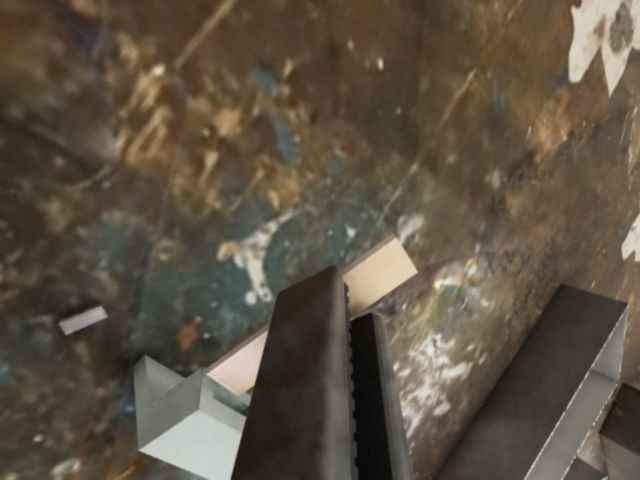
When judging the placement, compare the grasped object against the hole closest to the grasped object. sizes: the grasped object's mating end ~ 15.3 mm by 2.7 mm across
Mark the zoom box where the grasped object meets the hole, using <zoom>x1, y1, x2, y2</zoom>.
<zoom>150, 330, 290, 470</zoom>
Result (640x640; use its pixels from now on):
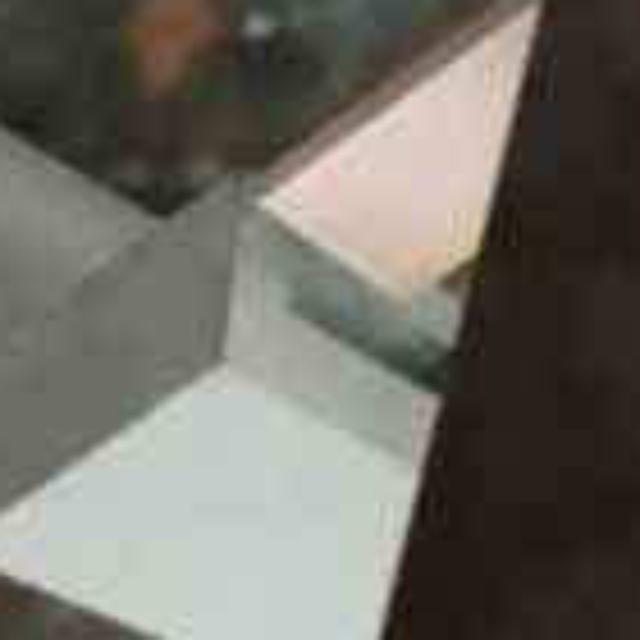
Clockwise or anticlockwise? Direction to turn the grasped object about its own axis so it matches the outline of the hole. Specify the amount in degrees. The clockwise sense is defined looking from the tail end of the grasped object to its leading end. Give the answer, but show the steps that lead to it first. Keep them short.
Across its leading end, its midline runs from (256, 190) to (402, 287)
Matched to the hole, that would run from (255, 192) to (402, 285)
So it's rolled about 1° clockwise
=> 1 degree anticlockwise
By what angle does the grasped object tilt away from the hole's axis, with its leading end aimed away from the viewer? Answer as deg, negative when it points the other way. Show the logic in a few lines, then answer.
Leading end at (331, 240)
10 mm back along its center line: (437, 167)
If it were straight, that would be at (436, 168)
The difference has a component of 1.7 px away from the viewer
At about 7.47 px/mm, that's 1.7 / 7.47 = 0.2 mm
Its tail end leans asin(0.2 / 10) = 1° that way, so its leading end points toward the viewer
=> -1
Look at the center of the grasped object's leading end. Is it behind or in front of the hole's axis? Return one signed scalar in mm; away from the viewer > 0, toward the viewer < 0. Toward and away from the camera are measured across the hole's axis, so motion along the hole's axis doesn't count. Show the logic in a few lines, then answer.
Leading end at (331, 240), hole at (374, 331)
Gap along the axis ≈ 3.6 mm
Pushed straight in, it lands at (294, 266)
Its miss has a component of 39.4 px toward the viewer
Scale that way ≈ 8.54 px/mm
Offset = 39.4 / 8.54 = 4.6 mm
=> -4.6
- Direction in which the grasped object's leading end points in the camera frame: [-0.80, 0.59, 0.14]
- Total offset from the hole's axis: 8.5 mm
